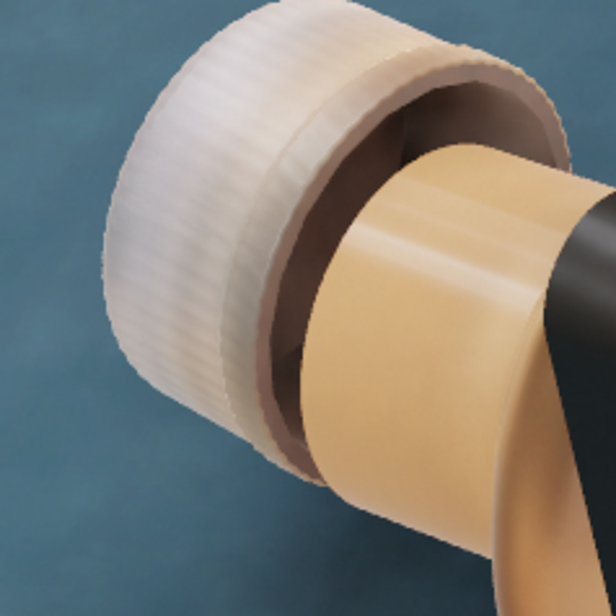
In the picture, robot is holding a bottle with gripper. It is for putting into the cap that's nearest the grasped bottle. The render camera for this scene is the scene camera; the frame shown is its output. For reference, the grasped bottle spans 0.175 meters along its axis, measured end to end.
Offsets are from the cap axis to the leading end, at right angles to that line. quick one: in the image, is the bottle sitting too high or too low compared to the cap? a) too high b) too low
b

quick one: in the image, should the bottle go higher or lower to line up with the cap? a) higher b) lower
a

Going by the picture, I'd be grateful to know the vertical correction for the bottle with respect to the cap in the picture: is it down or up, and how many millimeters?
Up, 3.7 mm

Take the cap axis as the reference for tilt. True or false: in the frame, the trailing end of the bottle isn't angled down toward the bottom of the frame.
True

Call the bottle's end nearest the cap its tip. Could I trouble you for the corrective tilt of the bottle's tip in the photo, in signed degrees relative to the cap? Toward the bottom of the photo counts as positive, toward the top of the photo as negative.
-6°
